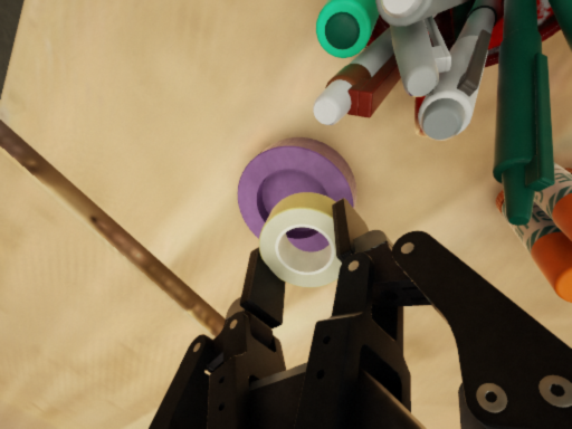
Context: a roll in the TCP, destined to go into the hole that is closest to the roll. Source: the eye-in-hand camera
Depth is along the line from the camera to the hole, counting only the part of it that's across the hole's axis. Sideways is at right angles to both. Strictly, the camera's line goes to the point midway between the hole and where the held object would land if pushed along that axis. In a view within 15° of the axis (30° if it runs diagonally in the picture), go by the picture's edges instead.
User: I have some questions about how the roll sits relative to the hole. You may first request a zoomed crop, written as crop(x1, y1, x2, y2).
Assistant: crop(240, 80, 510, 350)
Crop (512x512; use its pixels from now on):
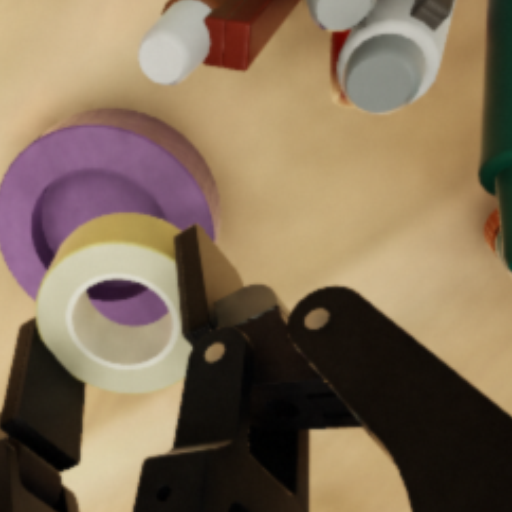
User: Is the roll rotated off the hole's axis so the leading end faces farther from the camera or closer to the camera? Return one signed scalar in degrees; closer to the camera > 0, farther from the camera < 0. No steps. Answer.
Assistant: -2
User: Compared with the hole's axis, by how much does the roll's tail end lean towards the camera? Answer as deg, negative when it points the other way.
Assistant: 2
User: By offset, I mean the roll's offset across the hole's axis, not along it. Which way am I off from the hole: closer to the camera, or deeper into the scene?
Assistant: Closer to the camera.
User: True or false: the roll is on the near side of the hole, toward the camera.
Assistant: True
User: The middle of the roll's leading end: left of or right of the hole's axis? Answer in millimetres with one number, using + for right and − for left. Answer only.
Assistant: 15.9
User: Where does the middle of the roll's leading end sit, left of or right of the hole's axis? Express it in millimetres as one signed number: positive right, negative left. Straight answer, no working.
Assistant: 15.9
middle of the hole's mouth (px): (98, 238)
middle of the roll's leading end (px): (130, 287)
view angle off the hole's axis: 29°
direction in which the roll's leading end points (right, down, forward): [0.19, -0.45, 0.87]
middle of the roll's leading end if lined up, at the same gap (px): (60, 297)
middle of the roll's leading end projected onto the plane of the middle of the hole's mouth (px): (157, 226)
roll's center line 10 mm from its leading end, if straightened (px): (122, 305)
